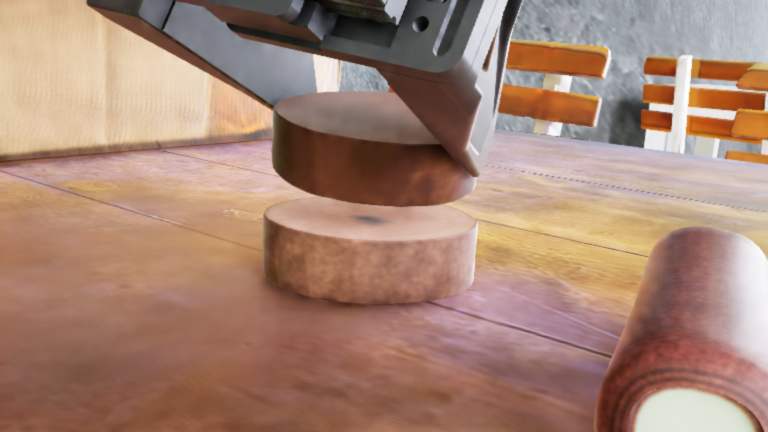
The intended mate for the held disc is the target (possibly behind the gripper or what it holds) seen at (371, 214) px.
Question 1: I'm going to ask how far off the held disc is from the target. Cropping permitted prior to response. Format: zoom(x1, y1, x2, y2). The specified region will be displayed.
zoom(210, 0, 570, 360)
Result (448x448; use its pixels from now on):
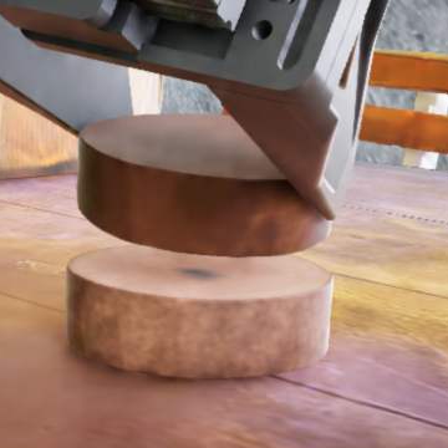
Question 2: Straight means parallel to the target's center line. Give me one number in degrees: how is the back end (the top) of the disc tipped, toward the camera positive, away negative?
+8°
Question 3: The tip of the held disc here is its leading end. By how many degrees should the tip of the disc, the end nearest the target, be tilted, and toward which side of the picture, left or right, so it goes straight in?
2° to the right
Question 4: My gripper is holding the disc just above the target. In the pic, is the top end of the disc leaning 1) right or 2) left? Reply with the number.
1
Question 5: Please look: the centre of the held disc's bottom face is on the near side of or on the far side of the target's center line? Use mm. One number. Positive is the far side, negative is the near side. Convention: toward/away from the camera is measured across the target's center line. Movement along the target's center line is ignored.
1
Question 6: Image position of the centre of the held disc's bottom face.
[206, 211]
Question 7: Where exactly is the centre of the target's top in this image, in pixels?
[201, 267]
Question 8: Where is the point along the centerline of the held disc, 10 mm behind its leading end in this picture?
[210, 174]
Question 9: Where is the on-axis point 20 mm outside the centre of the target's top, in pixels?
[205, 191]
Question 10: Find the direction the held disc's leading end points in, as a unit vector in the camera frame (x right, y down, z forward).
[-0.10, 0.93, 0.36]
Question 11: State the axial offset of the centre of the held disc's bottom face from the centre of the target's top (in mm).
15
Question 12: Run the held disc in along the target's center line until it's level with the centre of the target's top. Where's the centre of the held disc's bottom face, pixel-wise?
[203, 267]
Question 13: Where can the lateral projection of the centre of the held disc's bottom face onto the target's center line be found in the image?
[204, 212]
